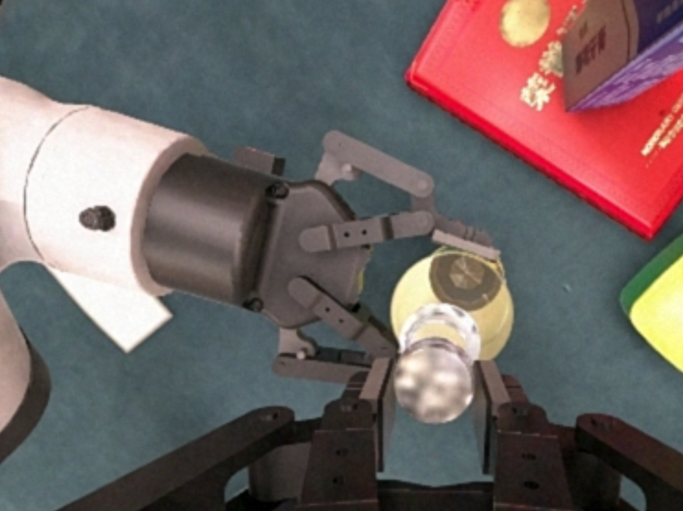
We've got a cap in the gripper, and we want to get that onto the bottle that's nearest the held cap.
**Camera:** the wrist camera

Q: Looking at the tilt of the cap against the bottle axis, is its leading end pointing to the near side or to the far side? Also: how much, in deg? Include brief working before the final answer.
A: If it were straight, the cap would be seen about 22° from end-on
It's seen about 14° from end-on
Its rear end leans 22 - 14 = 8° to the near side, so its leading end points to the far side
Final answer: Far side, 8°
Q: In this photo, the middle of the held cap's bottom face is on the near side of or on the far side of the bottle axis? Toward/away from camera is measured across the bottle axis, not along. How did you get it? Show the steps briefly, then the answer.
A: Leading end at x=434, y=375, bottle at x=436, y=351
Gap along the axis ≈ 9.7 mm
Pushed straight on, it lands at x=437, y=366
Its miss has a component of 13.9 px to the far side
Scale that way ≈ 2.53 px/mm
Offset = 13.9 / 2.53 = 5.5 mm
Final answer: Far side
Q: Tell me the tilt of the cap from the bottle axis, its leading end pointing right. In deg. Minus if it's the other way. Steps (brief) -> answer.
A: Leading end at x=434, y=375
10 mm back along its center line: x=434, y=382
If it were straight, that would be at x=431, y=386
The difference has a component of 1.9 px right
At about 3.01 px/mm, that's 1.9 / 3.01 = 0.6 mm
Its rear end leans asin(0.6 / 10) = 3° that way, so its leading end points left
Final answer: -3
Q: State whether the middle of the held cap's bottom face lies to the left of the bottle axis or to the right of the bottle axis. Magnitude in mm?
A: Right, 1.8 mm
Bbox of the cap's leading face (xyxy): [395, 336, 474, 414]
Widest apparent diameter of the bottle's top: 67 px
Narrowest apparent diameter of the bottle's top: 63 px
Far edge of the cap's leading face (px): x=423, y=412
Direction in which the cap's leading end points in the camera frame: [0.02, -0.11, 0.99]
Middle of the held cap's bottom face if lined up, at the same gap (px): x=433, y=360
